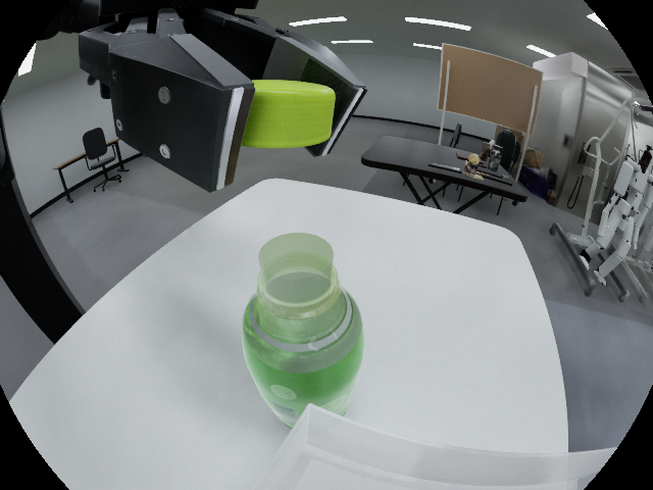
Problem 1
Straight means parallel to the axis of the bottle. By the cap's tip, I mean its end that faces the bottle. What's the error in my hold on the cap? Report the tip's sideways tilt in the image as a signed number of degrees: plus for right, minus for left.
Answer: -5°

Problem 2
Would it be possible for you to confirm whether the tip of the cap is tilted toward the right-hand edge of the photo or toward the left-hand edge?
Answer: It is tilted toward the left-hand edge.

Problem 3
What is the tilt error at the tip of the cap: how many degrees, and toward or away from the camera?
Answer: 7° away from the camera

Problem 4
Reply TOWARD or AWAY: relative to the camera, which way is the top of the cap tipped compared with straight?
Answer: TOWARD

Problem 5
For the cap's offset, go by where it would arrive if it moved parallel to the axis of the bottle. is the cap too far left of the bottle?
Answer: yes

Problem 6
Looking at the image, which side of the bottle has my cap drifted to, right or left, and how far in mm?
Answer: Left, 4.1 mm
